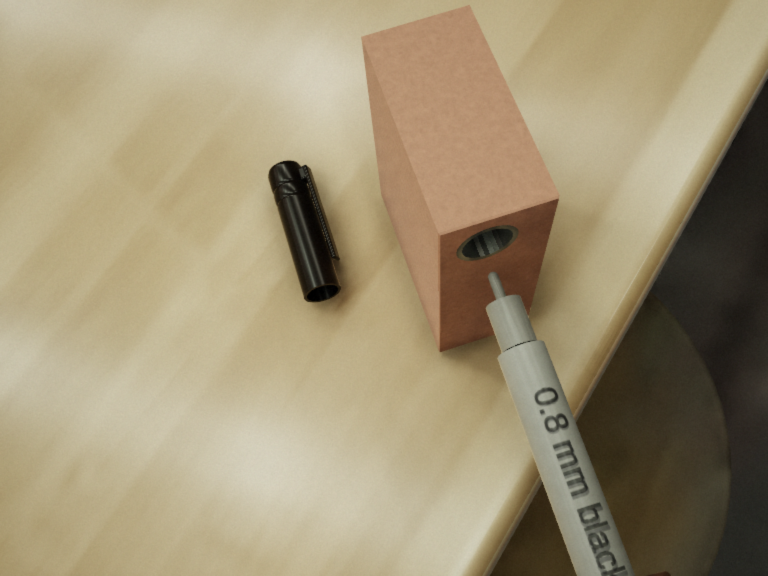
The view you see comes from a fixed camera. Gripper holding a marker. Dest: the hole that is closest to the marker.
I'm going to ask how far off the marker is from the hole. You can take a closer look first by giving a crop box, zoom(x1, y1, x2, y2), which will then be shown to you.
zoom(310, 210, 600, 500)
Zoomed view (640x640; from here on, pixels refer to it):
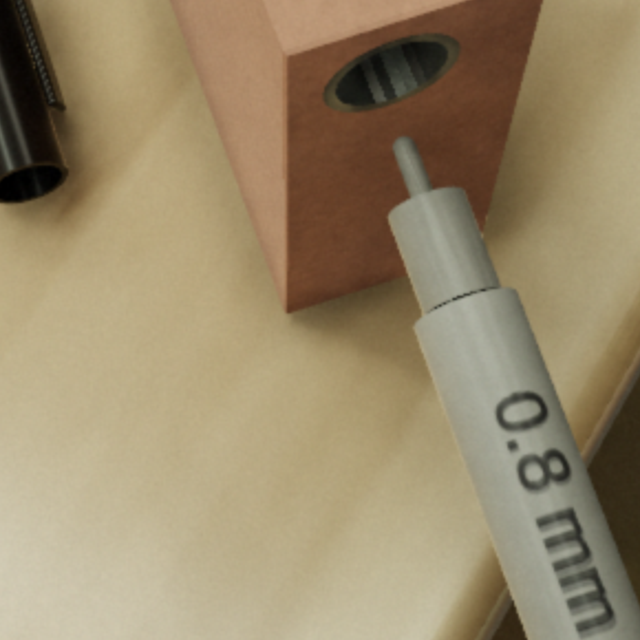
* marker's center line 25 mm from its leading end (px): (479, 347)

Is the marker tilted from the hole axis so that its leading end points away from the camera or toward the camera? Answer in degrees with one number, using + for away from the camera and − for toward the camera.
-4

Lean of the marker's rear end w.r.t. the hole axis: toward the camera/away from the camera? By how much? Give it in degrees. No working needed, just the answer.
4° away
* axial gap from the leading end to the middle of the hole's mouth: 3 mm
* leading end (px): (400, 137)

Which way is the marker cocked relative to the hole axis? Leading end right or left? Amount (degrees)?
2° right

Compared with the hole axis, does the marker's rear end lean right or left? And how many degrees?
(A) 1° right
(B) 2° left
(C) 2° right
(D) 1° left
B
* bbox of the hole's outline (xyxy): [335, 41, 447, 105]

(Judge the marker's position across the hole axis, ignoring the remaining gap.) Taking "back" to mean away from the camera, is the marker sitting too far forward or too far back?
too far back

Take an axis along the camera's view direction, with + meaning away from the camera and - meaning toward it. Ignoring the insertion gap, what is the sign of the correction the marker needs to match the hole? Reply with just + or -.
-
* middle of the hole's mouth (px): (391, 73)
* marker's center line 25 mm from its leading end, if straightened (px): (485, 341)
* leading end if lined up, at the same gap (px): (402, 99)
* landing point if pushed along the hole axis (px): (390, 112)
